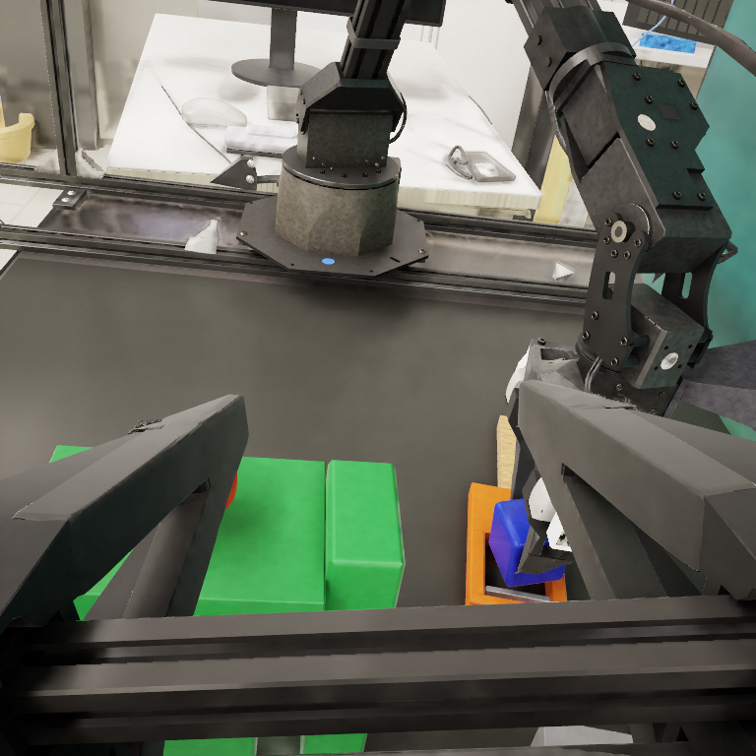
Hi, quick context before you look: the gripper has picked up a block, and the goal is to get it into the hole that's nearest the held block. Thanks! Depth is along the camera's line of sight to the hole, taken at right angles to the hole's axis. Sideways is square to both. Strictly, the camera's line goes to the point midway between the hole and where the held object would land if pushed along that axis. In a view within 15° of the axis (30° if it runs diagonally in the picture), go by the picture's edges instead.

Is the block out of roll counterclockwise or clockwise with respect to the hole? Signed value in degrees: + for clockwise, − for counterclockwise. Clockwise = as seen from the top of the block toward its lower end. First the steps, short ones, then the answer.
Across its lower end, its midline runs from (497, 565) to (551, 558)
Matched to the hole, that would run from (495, 558) to (553, 565)
So it's rolled about 18° counterclockwise
So: -18
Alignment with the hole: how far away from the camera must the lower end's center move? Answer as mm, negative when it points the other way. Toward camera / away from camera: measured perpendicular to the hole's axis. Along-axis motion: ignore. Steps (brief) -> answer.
Lower end at (524, 561), hole at (517, 567)
Gap along the axis ≈ 3.4 mm
Pushed straight in, it lands at (523, 565)
Its miss has a component of 4.1 px farther from the camera
Scale that way ≈ 1.09 px/mm
Offset = 4.1 / 1.09 = 3.8 mm
So: -3.8
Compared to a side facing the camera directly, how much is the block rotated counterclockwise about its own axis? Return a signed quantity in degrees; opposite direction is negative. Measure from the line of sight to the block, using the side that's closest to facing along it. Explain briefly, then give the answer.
Across its lower end, its midline runs from (497, 565) to (551, 558)
Square to the camera, that would run from (496, 554) to (552, 569)
So it's rolled about 29° counterclockwise
So: 29
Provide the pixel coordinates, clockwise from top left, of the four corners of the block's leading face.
(488, 543), (540, 536), (562, 581), (507, 589)
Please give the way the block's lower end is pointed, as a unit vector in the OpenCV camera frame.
[-0.03, 0.82, 0.57]
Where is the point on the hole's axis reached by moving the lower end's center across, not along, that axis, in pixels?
(518, 564)
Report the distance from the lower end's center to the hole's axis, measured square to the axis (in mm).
4.8
